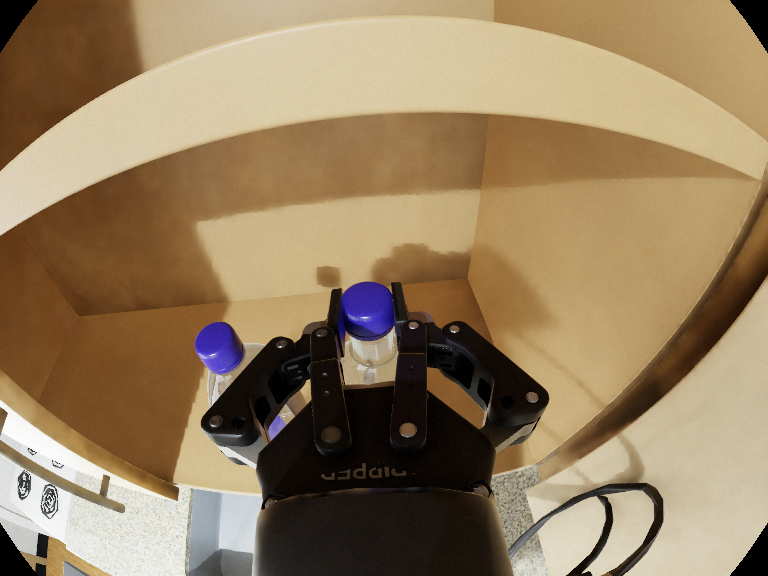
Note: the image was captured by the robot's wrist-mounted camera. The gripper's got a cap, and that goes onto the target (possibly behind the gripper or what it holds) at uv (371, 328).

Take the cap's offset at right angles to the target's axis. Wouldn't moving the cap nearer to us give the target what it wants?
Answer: Yes
